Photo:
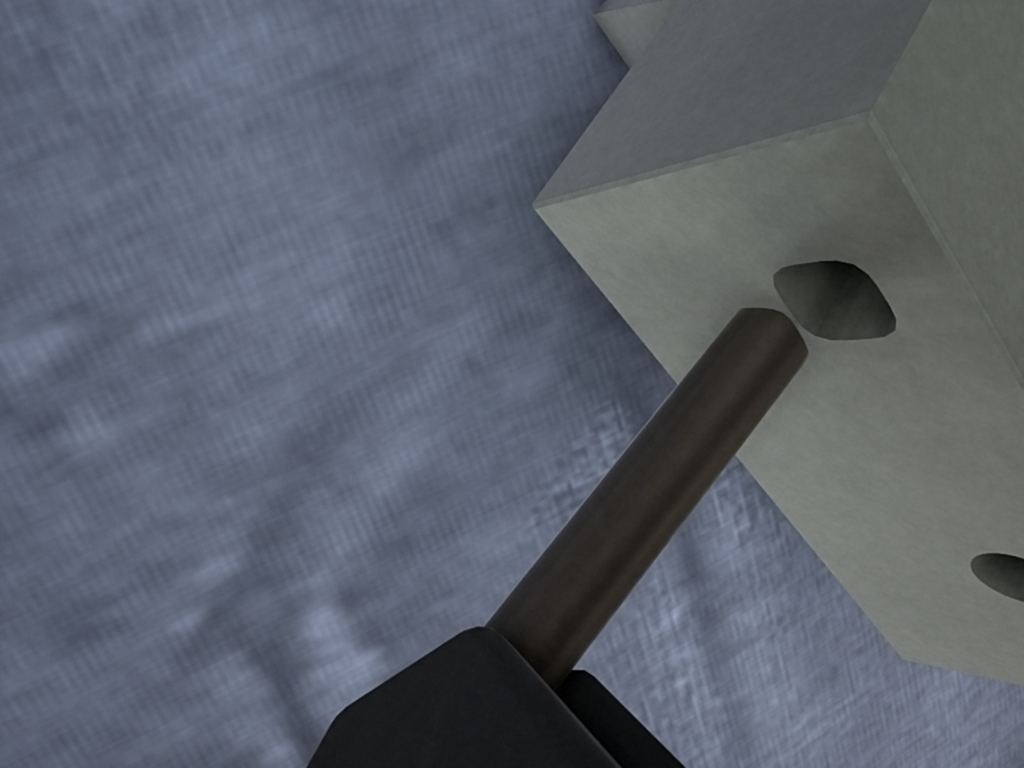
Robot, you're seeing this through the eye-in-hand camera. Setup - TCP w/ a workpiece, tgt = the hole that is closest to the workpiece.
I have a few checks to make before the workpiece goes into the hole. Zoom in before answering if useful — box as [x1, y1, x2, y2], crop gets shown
[474, 150, 1024, 700]
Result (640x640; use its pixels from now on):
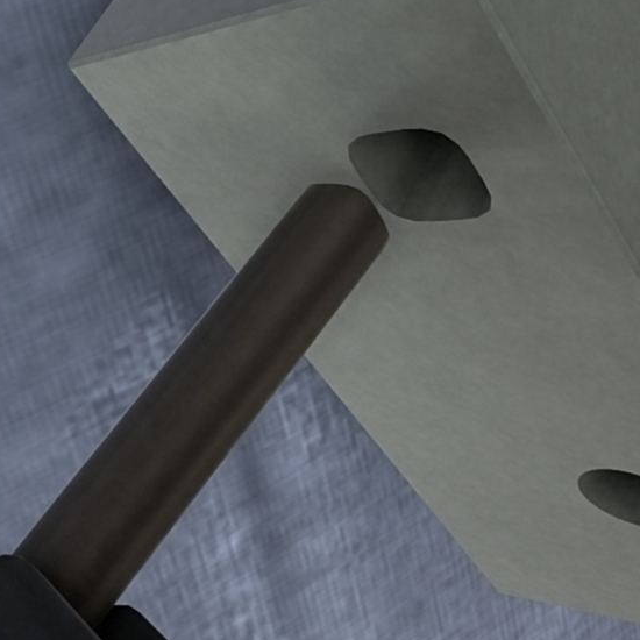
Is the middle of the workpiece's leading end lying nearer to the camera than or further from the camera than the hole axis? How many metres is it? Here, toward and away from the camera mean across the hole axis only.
0.0004 m nearer
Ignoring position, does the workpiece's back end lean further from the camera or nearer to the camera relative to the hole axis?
Further
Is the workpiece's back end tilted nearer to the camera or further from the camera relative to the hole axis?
Further
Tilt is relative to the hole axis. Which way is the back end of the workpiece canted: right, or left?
It's canted left.
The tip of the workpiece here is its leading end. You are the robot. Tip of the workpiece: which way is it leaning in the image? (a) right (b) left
a
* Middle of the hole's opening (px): (418,177)
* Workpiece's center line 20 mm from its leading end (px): (195,407)
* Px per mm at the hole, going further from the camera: 8.2
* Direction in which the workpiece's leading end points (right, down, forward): [0.63, -0.71, 0.32]
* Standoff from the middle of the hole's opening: 0.0054 m
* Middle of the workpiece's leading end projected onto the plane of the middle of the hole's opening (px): (379,156)
